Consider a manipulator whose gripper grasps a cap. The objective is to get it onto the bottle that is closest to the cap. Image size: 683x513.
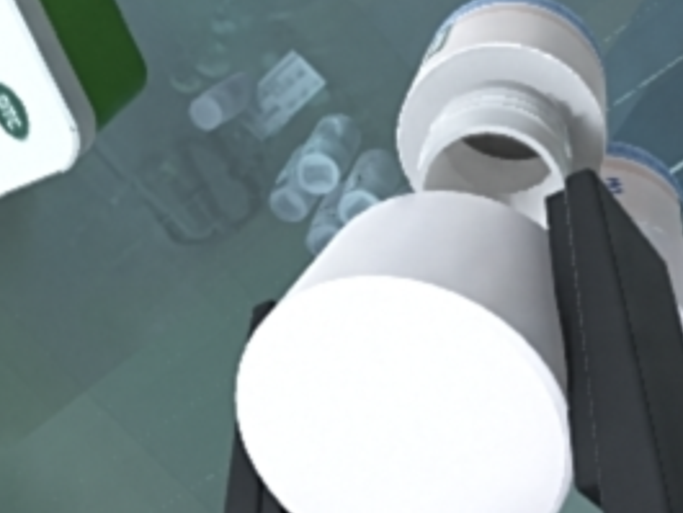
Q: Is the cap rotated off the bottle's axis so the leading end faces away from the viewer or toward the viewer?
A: Away
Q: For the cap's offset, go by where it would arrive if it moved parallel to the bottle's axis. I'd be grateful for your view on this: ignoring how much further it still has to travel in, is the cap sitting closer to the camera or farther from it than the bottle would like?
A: closer
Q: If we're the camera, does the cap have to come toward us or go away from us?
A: away from us
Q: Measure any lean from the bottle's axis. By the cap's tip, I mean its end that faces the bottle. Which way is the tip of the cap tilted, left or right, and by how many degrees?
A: Right, 8 degrees
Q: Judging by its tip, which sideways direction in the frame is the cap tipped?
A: Right
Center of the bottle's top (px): (489, 195)
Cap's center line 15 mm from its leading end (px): (424, 388)
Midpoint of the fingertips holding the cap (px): (455, 289)
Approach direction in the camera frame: [0.12, -0.40, 0.91]
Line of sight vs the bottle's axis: 25°
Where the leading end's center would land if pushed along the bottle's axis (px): (489, 177)
